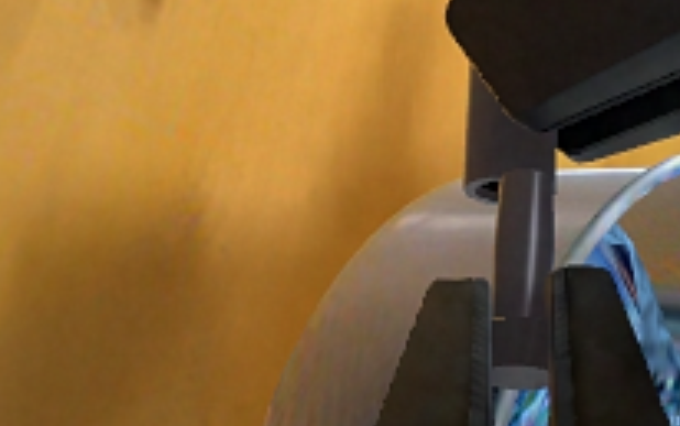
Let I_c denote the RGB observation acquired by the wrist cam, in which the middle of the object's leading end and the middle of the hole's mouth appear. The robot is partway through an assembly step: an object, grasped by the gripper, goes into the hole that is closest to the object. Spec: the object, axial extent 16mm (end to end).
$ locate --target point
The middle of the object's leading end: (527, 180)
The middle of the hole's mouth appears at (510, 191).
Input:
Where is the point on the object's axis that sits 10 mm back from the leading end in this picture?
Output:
(522, 298)
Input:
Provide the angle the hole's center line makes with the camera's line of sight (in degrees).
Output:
72.0
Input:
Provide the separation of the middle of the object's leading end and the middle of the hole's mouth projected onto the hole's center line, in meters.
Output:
0.0009
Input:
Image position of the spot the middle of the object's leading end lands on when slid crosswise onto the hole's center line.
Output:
(509, 201)
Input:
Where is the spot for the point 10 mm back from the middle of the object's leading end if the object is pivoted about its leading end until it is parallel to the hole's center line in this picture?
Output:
(522, 301)
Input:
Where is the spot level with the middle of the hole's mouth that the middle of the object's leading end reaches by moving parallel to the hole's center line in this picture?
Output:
(527, 169)
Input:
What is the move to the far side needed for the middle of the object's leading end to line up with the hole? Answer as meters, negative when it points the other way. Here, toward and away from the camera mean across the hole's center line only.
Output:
0.0061
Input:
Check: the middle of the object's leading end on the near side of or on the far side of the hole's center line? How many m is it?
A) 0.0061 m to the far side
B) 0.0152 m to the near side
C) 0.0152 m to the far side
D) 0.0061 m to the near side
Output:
D
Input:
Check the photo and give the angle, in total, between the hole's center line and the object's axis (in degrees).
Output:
4.7
